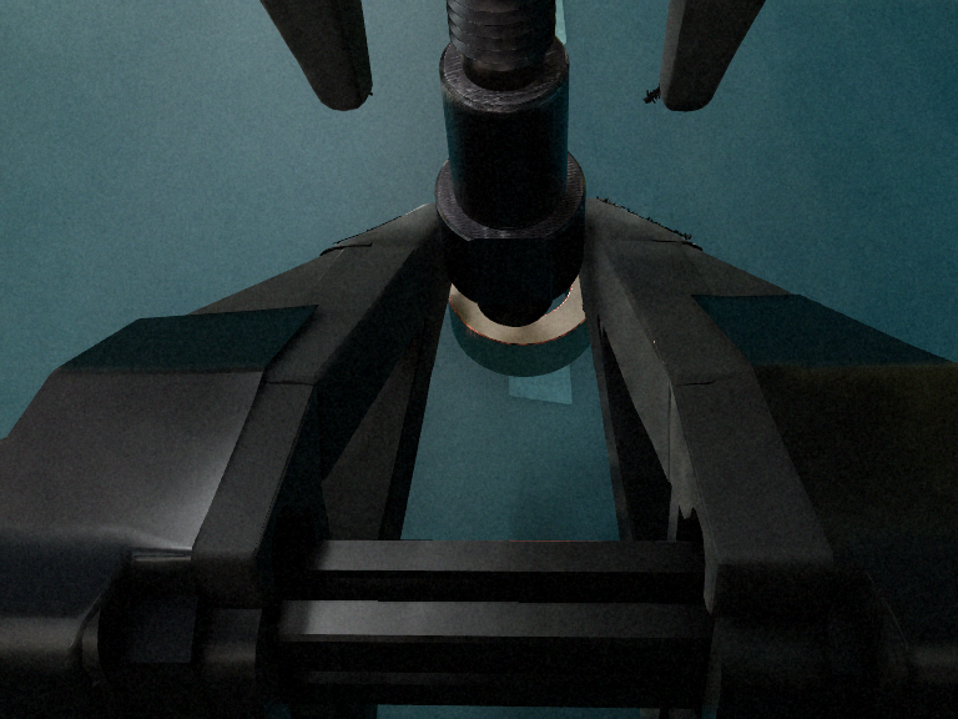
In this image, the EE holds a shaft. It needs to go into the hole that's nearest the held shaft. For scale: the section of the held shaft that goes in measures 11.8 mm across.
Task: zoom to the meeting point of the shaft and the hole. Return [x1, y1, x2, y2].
[350, 100, 710, 460]
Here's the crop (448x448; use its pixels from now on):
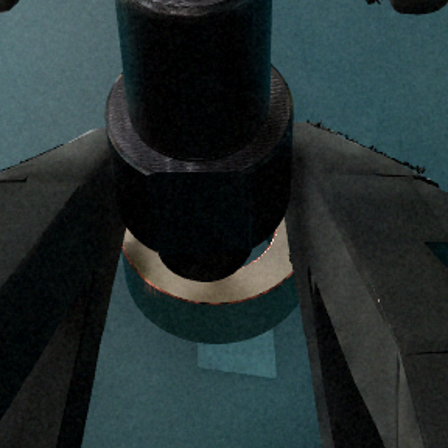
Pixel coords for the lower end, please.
(203, 247)
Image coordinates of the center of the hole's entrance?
(215, 221)
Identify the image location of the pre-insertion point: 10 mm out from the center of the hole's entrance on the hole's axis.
(214, 175)
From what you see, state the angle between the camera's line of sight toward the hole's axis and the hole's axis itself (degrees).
35 degrees
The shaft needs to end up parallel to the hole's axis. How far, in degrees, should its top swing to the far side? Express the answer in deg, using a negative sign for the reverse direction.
0
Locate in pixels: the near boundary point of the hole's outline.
(217, 272)
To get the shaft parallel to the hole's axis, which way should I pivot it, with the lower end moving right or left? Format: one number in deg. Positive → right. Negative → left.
0
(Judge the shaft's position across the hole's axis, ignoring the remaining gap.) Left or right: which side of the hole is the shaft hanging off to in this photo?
left
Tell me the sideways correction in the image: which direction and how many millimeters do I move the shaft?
Right, 1.6 mm
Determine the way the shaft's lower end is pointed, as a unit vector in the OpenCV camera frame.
[0.05, 0.51, 0.86]
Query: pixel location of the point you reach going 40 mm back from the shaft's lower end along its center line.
(192, 17)
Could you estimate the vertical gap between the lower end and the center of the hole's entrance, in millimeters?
5.3 mm
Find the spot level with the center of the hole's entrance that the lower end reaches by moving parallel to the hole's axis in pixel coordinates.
(204, 270)
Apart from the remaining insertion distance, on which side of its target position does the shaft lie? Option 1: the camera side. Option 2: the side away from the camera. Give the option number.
1
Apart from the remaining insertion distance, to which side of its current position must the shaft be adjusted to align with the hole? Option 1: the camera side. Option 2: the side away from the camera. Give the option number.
2
